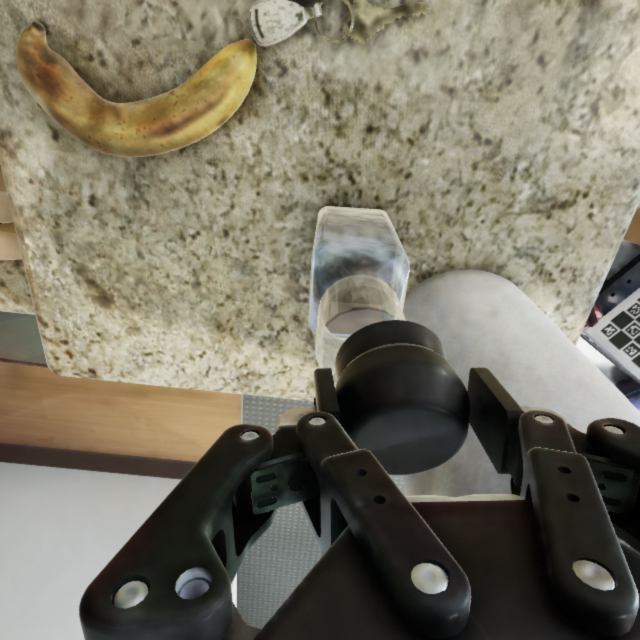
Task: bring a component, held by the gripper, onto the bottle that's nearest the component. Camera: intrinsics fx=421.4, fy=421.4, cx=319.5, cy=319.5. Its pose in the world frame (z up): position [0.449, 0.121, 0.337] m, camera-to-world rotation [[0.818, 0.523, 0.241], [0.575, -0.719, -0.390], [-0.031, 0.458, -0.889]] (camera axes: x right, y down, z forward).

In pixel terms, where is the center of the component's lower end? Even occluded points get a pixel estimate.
(389, 362)
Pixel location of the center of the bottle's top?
(363, 352)
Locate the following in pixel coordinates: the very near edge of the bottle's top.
(356, 310)
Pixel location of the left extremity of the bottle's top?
(317, 359)
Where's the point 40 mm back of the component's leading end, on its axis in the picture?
(405, 438)
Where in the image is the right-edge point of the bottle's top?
(411, 345)
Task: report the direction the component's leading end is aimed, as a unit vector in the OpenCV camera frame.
[-0.02, -0.62, 0.79]
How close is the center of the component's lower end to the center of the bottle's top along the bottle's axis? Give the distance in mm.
6.3 mm
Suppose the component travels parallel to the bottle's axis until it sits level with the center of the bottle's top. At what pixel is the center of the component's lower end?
(387, 354)
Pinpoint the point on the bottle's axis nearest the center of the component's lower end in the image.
(364, 359)
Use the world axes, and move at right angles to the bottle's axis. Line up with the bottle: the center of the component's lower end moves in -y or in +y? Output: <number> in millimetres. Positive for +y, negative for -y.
-5.5
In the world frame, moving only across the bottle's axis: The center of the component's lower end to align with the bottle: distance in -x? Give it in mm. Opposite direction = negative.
9.4
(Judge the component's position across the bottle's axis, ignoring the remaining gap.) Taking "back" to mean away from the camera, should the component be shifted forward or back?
forward
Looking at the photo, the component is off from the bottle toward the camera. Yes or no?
No
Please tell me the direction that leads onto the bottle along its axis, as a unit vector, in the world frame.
[0.00, 0.00, -1.00]
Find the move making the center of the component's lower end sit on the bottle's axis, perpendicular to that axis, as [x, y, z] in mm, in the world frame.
[-9.4, -5.5, 0.0]
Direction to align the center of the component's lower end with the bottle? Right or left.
Left
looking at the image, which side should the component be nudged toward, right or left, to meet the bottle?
left
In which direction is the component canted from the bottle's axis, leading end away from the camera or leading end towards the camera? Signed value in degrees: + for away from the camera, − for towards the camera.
-11
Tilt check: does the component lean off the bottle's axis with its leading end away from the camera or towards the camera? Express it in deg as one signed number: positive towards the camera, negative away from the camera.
11
